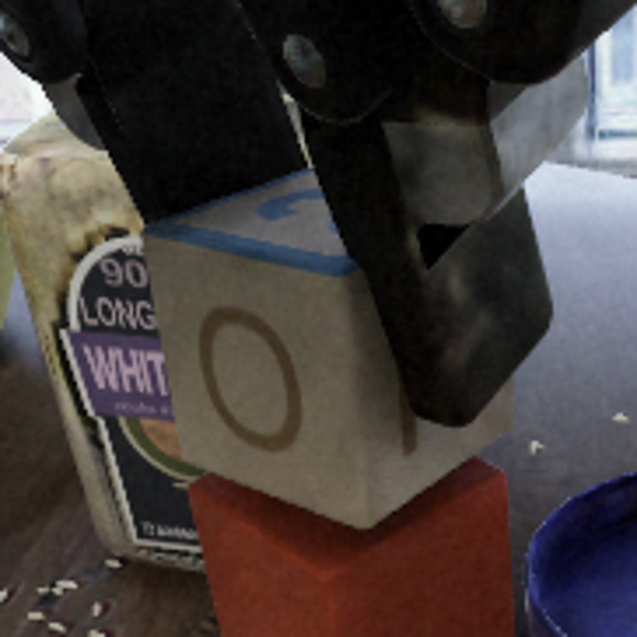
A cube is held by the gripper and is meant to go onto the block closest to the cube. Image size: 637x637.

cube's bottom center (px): [351, 446]
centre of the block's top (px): [344, 474]
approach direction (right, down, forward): [0.07, 0.83, 0.55]
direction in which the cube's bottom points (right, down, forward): [0.05, 0.86, 0.51]
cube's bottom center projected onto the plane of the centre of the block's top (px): [353, 462]

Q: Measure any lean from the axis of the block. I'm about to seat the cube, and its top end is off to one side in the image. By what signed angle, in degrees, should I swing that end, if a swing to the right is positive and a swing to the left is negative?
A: -1.8°

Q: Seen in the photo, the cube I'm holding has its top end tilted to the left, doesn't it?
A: No

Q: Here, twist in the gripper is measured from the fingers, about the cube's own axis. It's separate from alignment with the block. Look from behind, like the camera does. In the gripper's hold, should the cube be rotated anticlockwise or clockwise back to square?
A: It should be rotated clockwise by 2.8 degrees.

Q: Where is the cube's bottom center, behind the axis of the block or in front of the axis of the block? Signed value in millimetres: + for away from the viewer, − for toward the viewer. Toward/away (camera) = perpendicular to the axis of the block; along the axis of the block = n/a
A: +3

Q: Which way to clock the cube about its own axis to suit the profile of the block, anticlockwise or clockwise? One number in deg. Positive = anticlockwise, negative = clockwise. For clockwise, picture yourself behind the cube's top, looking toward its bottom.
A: -10.6

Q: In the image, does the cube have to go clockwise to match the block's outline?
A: Yes.

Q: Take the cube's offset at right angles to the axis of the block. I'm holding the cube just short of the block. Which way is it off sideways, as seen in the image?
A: Right.

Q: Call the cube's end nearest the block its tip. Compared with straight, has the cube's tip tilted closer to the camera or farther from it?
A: Closer to the camera.

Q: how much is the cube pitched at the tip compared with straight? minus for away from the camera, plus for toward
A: +2.5°
